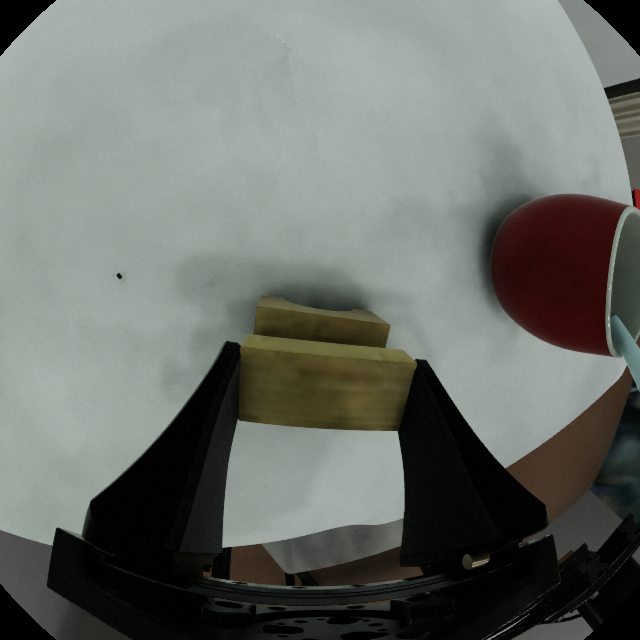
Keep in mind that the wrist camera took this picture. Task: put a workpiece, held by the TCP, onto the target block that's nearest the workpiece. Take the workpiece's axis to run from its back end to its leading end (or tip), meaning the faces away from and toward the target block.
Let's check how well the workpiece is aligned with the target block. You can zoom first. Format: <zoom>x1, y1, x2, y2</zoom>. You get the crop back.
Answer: <zoom>200, 250, 460, 510</zoom>
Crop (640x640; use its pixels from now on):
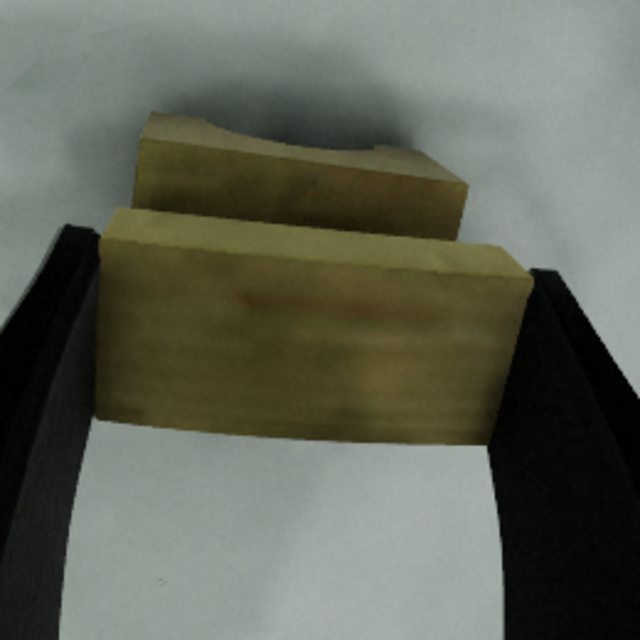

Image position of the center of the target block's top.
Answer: (298, 241)

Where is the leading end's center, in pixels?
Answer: (303, 313)

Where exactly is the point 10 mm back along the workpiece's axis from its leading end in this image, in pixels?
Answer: (309, 343)

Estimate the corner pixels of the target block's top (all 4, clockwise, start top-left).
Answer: (138, 135), (472, 183), (435, 329), (120, 297)

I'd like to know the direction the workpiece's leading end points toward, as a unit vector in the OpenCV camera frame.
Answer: [-0.08, -0.24, 0.97]

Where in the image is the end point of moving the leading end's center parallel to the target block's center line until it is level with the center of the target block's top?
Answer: (289, 273)

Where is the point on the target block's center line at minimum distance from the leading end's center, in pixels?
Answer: (314, 278)

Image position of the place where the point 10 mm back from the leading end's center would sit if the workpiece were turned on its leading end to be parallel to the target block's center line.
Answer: (314, 343)

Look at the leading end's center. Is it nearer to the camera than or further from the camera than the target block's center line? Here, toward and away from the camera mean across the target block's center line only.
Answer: Further

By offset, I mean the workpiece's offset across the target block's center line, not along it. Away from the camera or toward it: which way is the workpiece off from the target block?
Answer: away

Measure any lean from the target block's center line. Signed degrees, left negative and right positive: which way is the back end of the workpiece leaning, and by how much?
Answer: -3.5°

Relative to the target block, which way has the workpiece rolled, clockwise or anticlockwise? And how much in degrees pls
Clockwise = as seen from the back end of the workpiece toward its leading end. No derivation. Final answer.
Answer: 2.5 degrees anticlockwise

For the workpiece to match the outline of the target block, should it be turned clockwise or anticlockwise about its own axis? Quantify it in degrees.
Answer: 2.5 degrees clockwise

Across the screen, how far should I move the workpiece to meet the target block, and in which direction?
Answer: 3.6 mm to the right

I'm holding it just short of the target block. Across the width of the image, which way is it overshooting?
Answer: To the left.

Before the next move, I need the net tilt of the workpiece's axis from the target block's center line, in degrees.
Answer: 4.0
